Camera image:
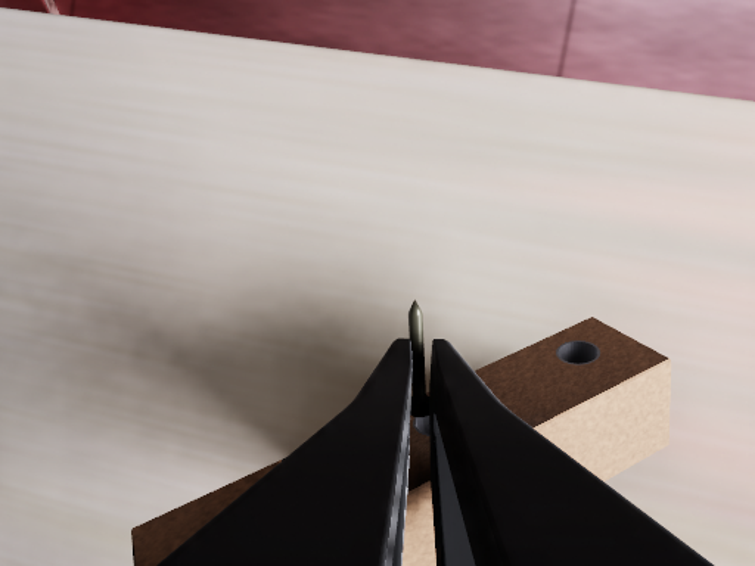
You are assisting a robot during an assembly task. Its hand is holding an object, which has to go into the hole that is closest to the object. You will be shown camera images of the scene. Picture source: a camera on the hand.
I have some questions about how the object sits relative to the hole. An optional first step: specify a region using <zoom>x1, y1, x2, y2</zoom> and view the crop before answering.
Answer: <zoom>240, 270, 520, 550</zoom>
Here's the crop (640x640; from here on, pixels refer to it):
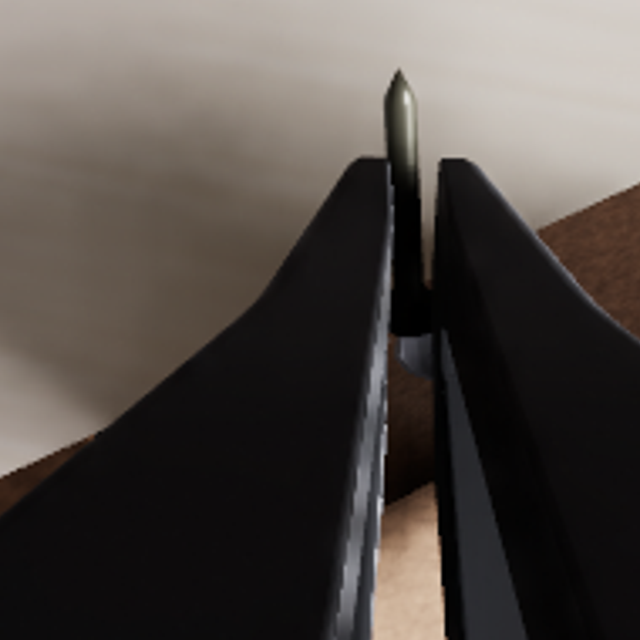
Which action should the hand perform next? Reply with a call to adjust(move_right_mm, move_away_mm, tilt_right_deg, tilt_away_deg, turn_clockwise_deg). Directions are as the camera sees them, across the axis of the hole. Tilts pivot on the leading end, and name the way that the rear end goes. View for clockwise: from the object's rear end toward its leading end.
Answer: adjust(2.8, 3.5, -7, 2, 0)
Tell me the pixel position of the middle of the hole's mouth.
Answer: (447, 343)
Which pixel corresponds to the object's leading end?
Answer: (409, 315)
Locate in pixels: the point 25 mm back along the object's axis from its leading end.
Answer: (398, 73)
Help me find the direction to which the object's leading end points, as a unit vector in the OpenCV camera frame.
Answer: [0.07, 0.88, 0.47]
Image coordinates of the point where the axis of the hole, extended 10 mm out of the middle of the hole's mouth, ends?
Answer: (430, 258)
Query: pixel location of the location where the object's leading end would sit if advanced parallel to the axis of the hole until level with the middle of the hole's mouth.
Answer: (422, 374)
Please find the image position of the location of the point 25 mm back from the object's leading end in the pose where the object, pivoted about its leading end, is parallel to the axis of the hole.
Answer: (359, 74)
